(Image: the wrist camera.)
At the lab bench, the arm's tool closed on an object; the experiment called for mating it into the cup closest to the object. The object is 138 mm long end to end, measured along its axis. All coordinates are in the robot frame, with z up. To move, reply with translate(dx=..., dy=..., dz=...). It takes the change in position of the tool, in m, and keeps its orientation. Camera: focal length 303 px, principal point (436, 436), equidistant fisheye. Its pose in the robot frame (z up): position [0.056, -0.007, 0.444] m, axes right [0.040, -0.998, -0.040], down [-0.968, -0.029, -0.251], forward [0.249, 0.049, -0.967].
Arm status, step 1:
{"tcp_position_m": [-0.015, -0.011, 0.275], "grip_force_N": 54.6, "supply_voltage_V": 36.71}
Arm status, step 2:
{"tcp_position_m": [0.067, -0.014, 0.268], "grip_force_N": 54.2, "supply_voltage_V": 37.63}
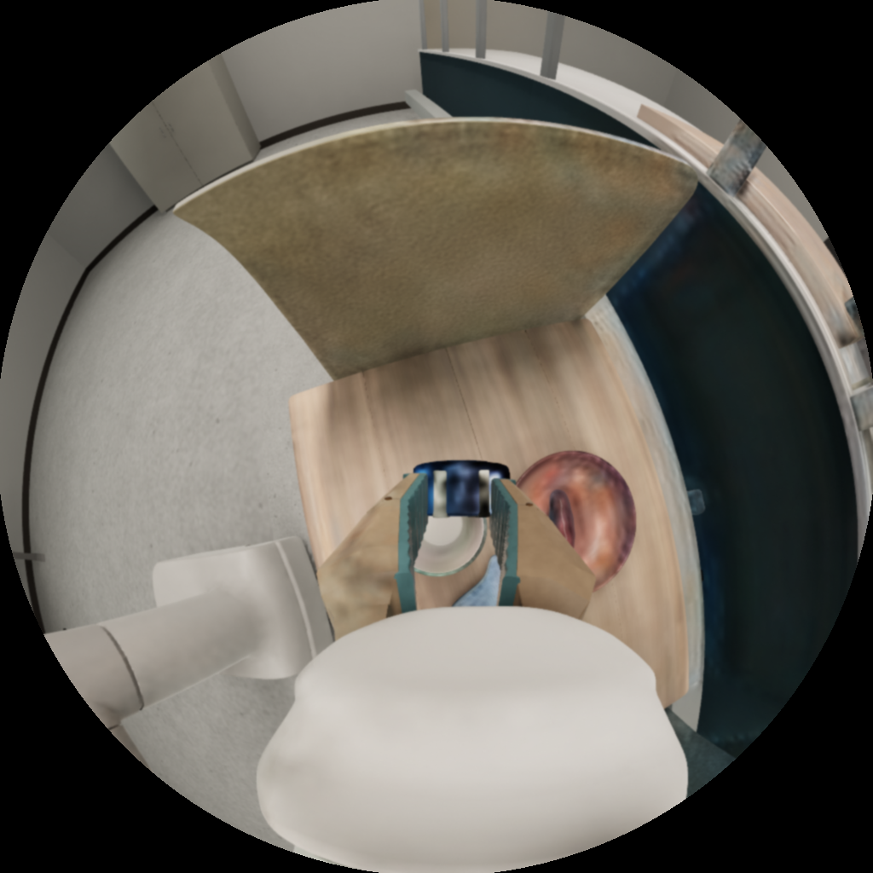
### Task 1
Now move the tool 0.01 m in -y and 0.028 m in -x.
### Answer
translate(dx=-0.028, dy=-0.010, dz=0.000)

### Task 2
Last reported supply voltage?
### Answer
37.63 V

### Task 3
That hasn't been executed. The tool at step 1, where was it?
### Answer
[-0.015, -0.011, 0.275]
